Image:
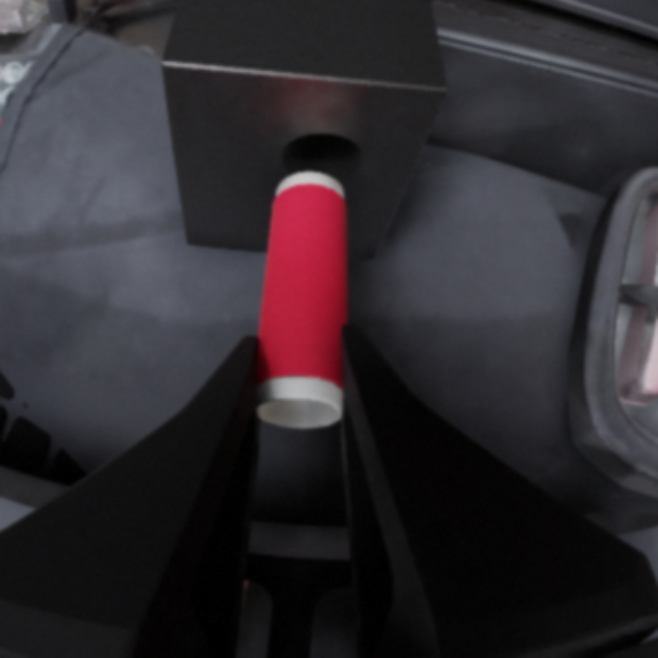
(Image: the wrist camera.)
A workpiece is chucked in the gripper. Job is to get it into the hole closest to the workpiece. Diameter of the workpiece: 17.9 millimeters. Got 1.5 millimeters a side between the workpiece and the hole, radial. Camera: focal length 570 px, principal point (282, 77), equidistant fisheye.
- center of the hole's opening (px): (322, 158)
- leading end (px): (310, 194)
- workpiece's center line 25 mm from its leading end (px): (306, 276)
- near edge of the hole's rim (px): (323, 133)
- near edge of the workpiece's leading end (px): (311, 170)
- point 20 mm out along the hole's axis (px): (320, 227)
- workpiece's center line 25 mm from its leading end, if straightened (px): (305, 287)
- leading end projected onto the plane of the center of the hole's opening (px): (311, 162)
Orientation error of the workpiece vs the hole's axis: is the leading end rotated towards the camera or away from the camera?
away
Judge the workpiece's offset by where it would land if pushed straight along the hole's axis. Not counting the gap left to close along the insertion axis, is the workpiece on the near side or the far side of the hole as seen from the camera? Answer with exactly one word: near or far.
far
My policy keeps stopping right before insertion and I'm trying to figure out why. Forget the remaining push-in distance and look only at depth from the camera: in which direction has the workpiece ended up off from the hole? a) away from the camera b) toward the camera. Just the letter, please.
a
